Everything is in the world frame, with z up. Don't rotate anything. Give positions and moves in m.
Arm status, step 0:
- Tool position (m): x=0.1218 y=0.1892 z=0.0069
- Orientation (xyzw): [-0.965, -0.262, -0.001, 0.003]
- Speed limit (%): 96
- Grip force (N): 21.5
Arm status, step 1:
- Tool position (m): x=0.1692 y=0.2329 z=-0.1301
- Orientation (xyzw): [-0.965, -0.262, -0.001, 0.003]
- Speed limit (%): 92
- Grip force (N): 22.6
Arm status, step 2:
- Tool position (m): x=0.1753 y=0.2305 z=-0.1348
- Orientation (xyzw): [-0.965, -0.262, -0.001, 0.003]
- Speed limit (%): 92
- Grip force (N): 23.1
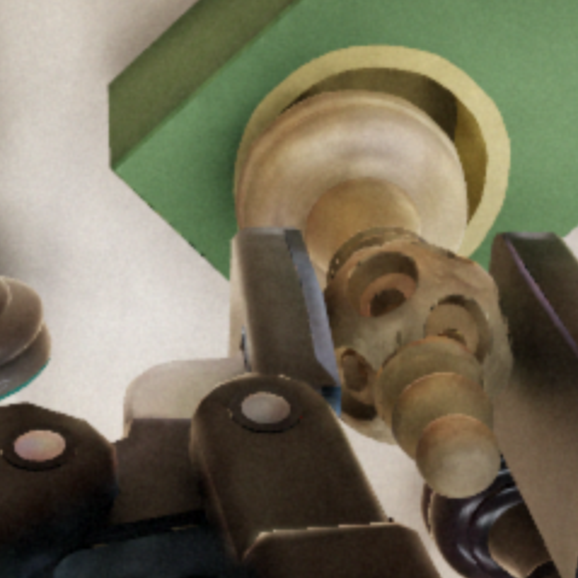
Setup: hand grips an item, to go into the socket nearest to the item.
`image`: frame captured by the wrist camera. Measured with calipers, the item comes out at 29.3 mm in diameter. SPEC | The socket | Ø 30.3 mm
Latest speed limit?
92%
